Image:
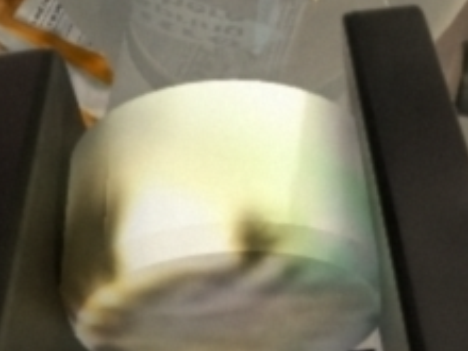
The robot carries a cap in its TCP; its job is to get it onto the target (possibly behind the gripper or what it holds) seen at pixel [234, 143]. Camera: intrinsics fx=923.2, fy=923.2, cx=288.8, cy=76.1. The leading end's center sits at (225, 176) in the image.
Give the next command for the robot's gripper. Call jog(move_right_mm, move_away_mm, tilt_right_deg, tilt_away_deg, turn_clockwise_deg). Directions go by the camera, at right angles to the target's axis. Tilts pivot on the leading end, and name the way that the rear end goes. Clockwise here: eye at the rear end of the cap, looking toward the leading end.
jog(0.5, -0.1, -7, -4, 0)

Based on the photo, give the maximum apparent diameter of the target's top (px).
264 px

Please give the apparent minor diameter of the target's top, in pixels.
169 px

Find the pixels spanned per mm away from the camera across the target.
7.0

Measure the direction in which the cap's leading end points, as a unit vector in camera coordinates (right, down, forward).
[-0.08, -0.77, 0.63]

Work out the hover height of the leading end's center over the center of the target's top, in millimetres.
3.8 mm

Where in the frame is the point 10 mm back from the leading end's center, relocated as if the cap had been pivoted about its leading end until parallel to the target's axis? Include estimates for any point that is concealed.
(214, 273)

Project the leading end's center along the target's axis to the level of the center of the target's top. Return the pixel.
(229, 143)

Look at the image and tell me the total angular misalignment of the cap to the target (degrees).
8°
